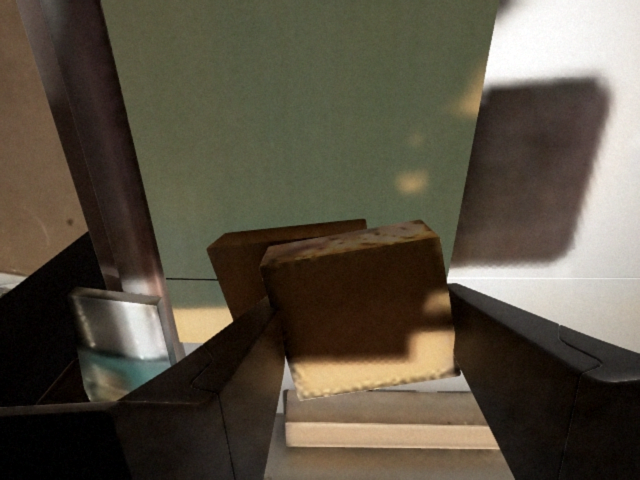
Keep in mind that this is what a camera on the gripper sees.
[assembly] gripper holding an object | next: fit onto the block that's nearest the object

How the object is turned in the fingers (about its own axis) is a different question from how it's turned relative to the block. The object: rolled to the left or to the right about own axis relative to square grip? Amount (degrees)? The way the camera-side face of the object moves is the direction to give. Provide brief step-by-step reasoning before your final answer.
Across its leading end, its midline runs from (282, 309) to (436, 285)
Square in the fingers, that would run from (281, 301) to (436, 294)
So it's rolled about 8° to the left
So: 8° left
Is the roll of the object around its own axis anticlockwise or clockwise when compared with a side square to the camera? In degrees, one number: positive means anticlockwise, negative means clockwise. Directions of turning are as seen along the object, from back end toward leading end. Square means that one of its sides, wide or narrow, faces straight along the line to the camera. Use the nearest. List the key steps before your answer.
Across its leading end, its midline runs from (282, 309) to (436, 285)
Square to the camera, that would run from (282, 306) to (436, 288)
So it's rolled about 2° anticlockwise
So: +2
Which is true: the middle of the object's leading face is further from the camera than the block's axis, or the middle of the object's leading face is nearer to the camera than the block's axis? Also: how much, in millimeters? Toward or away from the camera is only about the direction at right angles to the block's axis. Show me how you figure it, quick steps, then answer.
Leading end at (358, 297), block at (299, 301)
Gap along the axis ≈ 3.1 mm
Pushed straight on, it lands at (357, 291)
Its miss has a component of 9.0 px nearer to the camera
Scale that way ≈ 2.64 px/mm
Offset = 9.0 / 2.64 = 3.4 mm
So: 3.4 mm nearer
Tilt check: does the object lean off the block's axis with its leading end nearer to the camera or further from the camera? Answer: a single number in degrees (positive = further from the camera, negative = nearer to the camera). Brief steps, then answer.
Leading end at (358, 297)
10 mm back along its center line: (360, 318)
If it were straight, that would be at (361, 319)
The difference has a component of 0.5 px nearer to the camera
At about 2.87 px/mm, that's 0.5 / 2.87 = 0.2 mm
Its back end leans asin(0.2 / 10) = 1° that way, so its leading end points further from the camera
So: +1
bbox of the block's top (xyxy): [204, 222, 381, 365]
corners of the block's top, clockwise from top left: (204, 249), (362, 222), (381, 347), (248, 365)
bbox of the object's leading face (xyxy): [265, 215, 443, 365]
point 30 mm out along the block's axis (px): (291, 376)
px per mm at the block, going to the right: 3.2
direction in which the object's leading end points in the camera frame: [0.02, -0.44, 0.90]
